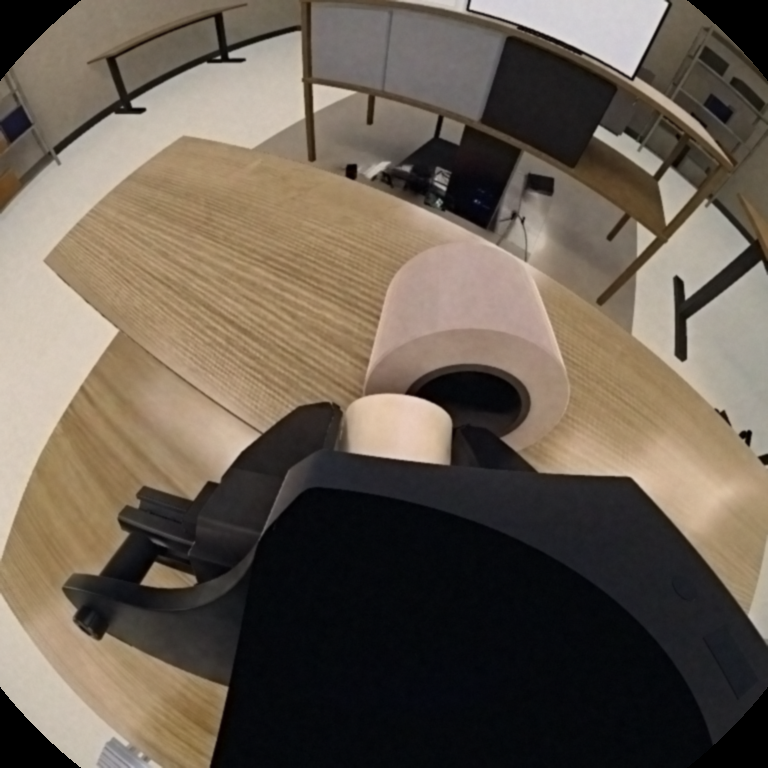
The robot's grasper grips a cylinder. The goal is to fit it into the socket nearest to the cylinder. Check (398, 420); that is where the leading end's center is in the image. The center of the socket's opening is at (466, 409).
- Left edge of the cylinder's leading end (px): (347, 416)
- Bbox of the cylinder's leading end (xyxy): [346, 392, 452, 441]
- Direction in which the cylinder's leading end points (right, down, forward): [0.13, -0.84, 0.53]
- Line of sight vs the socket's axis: 52.3 degrees
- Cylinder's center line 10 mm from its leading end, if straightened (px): (394, 451)
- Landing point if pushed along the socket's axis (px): (400, 410)
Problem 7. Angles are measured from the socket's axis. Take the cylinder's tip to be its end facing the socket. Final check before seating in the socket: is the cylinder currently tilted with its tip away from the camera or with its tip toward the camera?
It is tilted with its tip 9.2° toward the camera.
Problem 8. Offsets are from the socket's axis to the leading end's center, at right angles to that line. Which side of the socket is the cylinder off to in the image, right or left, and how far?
Left, 18 mm
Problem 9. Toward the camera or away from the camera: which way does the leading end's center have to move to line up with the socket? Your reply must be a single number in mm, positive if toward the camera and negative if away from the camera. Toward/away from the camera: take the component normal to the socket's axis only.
2
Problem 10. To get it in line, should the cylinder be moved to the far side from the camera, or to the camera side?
To the camera side, 2 mm.
